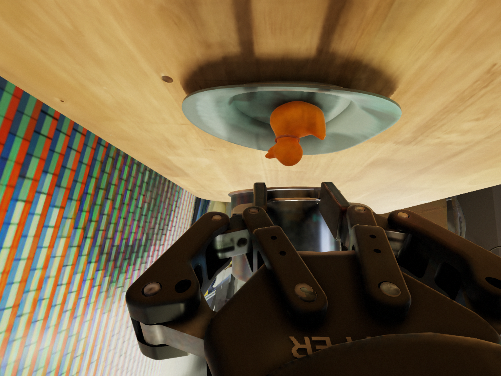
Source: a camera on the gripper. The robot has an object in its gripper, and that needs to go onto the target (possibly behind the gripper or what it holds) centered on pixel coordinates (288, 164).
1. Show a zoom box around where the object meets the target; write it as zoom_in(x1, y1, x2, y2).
zoom_in(200, 90, 360, 250)
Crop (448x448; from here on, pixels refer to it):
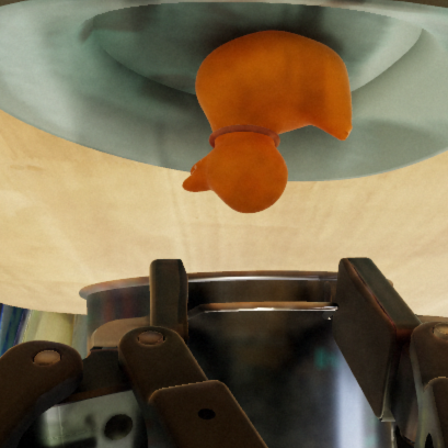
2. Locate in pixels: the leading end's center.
[231, 288]
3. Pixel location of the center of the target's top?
[247, 207]
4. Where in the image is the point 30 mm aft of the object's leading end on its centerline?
[234, 385]
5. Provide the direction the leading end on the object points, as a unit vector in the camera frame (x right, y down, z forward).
[-0.02, -0.99, 0.12]
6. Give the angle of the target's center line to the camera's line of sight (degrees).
72°
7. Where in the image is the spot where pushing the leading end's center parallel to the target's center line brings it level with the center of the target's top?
[236, 218]
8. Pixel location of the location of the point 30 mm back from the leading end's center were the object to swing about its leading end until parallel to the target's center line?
[225, 384]
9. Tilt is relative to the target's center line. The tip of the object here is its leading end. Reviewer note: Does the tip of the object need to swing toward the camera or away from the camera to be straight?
The tip needs to swing 6° away from the camera.
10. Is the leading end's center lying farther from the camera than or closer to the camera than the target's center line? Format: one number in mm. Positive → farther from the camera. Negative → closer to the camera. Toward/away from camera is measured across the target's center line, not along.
11
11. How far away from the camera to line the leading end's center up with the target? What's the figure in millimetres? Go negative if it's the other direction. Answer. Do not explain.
-11
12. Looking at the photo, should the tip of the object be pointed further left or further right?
It should be pointed further right.
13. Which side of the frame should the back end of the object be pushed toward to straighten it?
Left
